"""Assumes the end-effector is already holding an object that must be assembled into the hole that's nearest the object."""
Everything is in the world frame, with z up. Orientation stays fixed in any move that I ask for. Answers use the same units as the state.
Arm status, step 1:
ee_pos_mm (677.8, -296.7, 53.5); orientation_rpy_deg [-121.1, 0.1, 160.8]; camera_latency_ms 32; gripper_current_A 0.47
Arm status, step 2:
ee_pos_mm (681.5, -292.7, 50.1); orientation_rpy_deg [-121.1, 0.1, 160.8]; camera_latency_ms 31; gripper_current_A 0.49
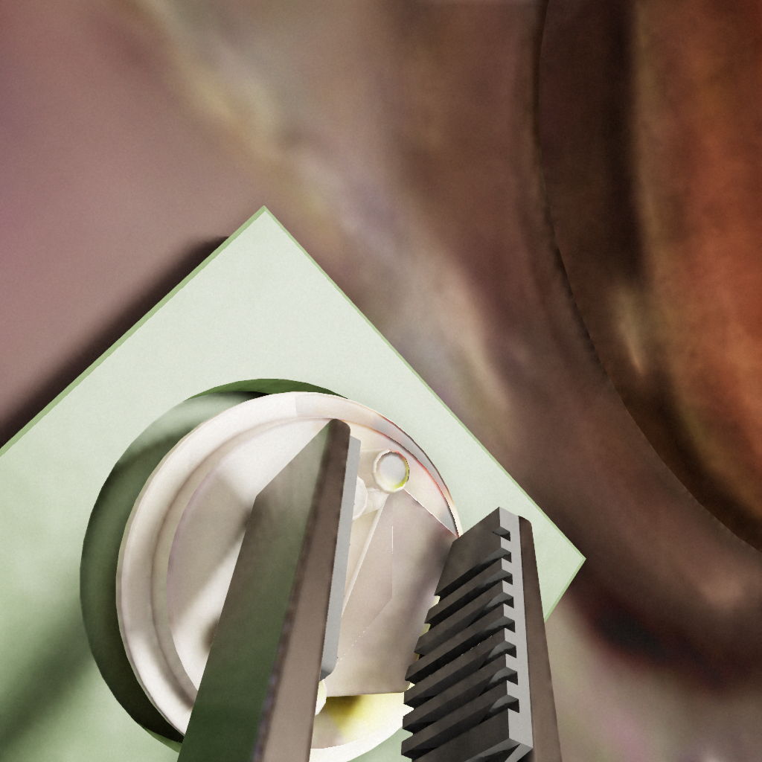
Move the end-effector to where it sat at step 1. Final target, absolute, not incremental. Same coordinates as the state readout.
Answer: (677.8, -296.7, 53.5)
